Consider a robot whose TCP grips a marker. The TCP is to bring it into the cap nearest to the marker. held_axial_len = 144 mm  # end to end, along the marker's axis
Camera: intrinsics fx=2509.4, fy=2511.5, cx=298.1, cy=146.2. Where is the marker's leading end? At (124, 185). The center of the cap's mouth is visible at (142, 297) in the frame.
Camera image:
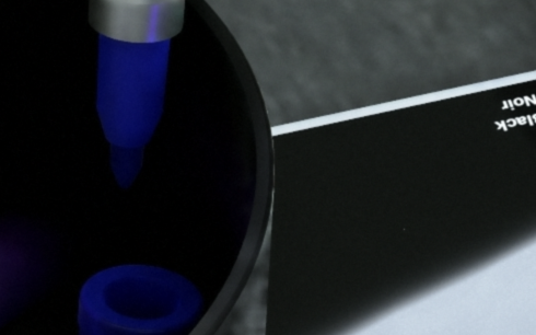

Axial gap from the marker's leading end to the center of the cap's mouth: 15.7 mm
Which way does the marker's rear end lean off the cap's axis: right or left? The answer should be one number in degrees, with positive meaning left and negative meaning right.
+1
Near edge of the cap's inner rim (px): (140, 317)
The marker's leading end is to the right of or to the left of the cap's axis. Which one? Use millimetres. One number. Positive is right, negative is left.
-3.4
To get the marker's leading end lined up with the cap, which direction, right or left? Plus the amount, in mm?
3.4 mm right
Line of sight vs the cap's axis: 57°
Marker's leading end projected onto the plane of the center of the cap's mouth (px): (115, 290)
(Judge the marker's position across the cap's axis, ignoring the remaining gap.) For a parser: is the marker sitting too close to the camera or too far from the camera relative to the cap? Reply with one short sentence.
It is too far from the camera.
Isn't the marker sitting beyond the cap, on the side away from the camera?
Yes
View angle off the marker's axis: 60°
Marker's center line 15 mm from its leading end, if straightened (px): (133, 80)
